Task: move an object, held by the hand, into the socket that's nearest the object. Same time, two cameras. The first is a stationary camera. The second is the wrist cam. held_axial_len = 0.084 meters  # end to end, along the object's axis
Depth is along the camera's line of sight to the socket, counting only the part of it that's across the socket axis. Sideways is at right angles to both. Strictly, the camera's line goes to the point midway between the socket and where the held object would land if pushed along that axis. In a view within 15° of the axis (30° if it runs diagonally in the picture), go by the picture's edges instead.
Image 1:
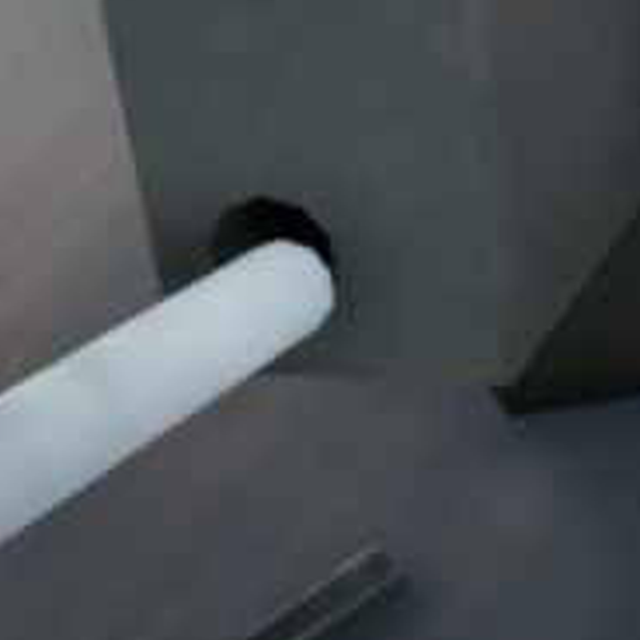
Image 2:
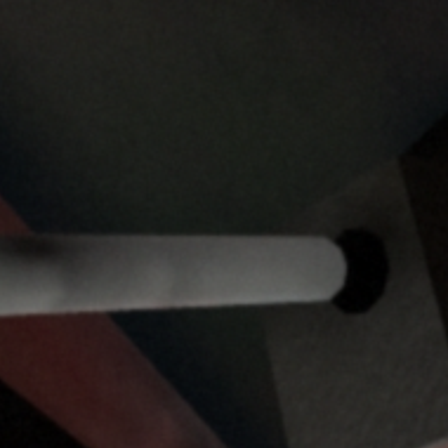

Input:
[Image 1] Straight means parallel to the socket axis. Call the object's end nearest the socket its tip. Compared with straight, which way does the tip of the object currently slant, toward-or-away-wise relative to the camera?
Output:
Away from the camera
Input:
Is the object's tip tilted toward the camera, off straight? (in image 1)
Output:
No.
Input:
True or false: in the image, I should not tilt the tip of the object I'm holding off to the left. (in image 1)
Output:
False
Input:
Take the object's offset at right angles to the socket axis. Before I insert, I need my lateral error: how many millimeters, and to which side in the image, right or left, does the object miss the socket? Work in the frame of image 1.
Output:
2.2 mm, right
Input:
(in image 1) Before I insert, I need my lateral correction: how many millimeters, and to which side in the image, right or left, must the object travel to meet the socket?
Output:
2.2 mm, left
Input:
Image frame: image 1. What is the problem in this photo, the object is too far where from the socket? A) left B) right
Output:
B
